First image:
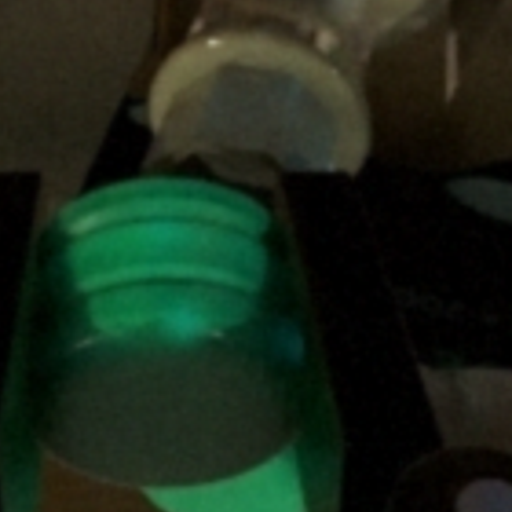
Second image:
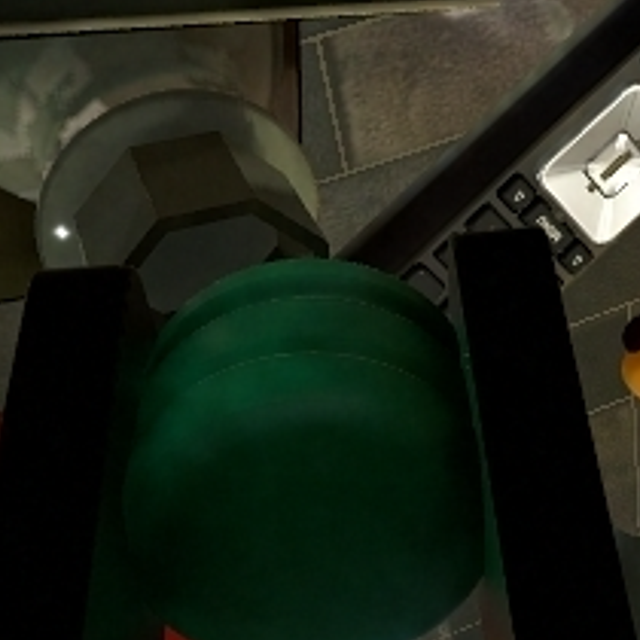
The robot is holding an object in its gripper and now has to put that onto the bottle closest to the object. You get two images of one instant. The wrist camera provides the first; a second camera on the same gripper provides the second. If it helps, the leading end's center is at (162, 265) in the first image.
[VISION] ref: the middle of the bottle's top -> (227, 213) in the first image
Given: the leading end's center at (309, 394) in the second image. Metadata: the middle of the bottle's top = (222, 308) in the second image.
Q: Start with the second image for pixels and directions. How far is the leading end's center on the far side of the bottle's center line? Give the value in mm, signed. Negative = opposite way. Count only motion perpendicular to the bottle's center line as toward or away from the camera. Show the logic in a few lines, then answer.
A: The second image: leading end at (309, 394), bottle at (222, 308)
The first image: leading end at (162, 265), bottle at (227, 213)
Let g be the gap along the axis, d the offset away from the second image's camera, and s the offset to the right in the second image
s ≈ 3.4 mm
In the second image it looks 9.0 mm out along the axis: 0.58 g + 0.82 d - 0.02 s = 9.0
In the first image it looks 6.8 mm out along the axis: 0.73 g - 0.62 d + 0.29 s = 6.8
Solving: g = 10.8 mm, d = 3.4 mm
=> 3.4
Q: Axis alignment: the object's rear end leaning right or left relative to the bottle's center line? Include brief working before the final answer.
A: Leading end at (309, 394)
10 mm back along its center line: (312, 480)
If it were straight, that would be at (350, 476)
The difference has a component of 36.5 px left
At about 14.12 px/mm, that's 36.5 / 14.12 = 2.6 mm
Its rear end leans asin(2.6 / 10) = 15° that way, so its leading end points right
=> Left
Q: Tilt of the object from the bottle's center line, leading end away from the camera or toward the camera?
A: Away
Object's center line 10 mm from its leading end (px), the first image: (163, 352)
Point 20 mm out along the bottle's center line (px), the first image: (179, 365)
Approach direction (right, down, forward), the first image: [0.28, -0.59, 0.75]
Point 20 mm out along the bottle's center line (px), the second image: (288, 458)
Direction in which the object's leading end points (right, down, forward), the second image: [-0.10, -0.50, 0.86]
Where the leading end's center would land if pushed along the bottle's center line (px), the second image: (272, 320)
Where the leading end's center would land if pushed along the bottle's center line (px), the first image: (190, 190)
